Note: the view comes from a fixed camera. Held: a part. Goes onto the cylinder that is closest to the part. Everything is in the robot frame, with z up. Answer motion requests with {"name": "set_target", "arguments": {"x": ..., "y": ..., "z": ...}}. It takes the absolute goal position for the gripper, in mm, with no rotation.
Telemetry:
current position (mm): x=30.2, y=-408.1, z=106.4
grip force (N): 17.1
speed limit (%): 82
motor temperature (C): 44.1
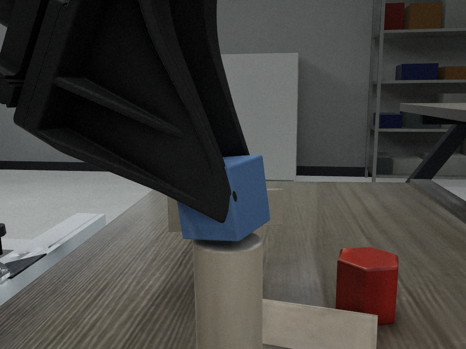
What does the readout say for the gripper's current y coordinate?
-408.1
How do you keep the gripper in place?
{"name": "set_target", "arguments": {"x": 30.2, "y": -408.1, "z": 106.4}}
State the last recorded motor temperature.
44.1 C
